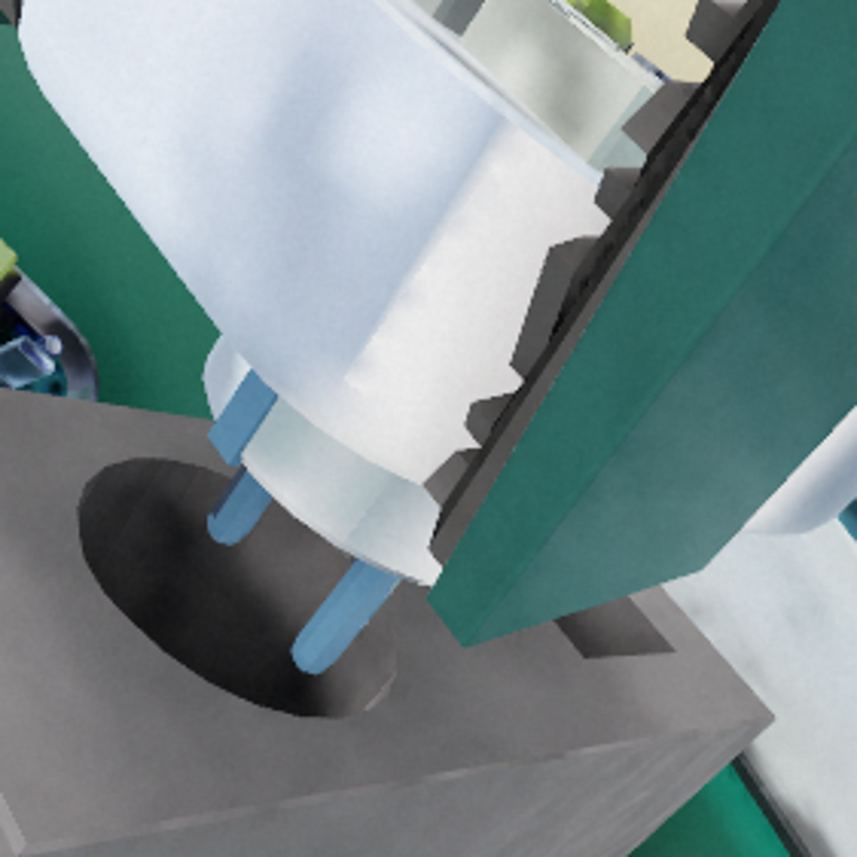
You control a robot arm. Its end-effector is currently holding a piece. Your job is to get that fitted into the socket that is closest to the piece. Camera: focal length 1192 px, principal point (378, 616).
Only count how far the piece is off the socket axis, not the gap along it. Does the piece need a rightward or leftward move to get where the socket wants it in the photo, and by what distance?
Leftward, 2.4 mm

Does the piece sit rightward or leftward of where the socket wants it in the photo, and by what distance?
Rightward, 2.4 mm

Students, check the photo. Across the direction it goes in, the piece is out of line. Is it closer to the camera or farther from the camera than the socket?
Closer

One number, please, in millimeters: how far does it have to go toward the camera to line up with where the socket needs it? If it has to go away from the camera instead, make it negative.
-3.6 mm

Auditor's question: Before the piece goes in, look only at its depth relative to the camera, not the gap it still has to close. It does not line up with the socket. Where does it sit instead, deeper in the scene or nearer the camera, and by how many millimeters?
Nearer the camera, 3.6 mm
